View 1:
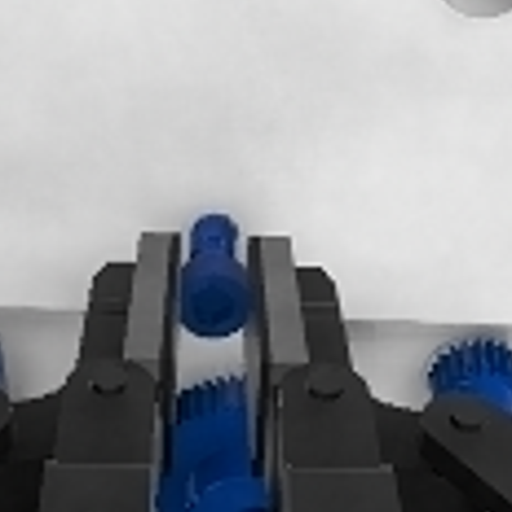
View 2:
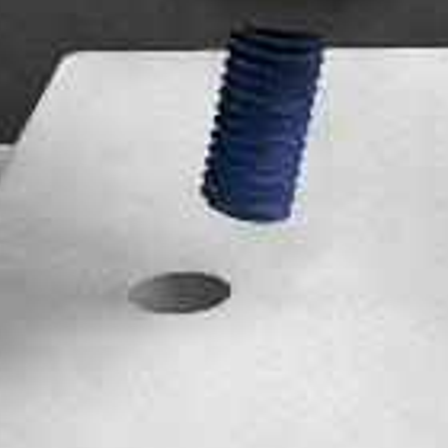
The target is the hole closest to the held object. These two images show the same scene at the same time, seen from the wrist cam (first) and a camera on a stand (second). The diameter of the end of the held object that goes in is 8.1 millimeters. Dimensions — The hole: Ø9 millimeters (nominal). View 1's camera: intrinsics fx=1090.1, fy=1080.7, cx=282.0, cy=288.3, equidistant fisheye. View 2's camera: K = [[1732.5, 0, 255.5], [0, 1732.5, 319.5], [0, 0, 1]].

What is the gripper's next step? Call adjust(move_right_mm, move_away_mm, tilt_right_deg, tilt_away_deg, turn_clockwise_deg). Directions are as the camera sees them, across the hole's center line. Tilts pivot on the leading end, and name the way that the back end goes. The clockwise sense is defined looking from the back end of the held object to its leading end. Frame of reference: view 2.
adjust(-6.1, 0.2, -13, 2, 0)
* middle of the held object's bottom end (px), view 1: [213, 233]
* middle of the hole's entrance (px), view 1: [215, 232]
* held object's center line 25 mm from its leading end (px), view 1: [212, 298]
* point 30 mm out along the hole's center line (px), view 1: [212, 337]
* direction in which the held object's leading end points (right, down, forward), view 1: [-0.05, -0.47, 0.88]
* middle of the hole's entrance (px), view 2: [179, 291]
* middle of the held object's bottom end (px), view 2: [245, 203]
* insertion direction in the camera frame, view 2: [0.03, 0.90, 0.43]
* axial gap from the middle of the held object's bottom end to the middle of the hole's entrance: 8.2 mm
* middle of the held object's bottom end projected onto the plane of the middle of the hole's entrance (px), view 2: [248, 289]
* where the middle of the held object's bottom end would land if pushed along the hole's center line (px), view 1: [214, 207]
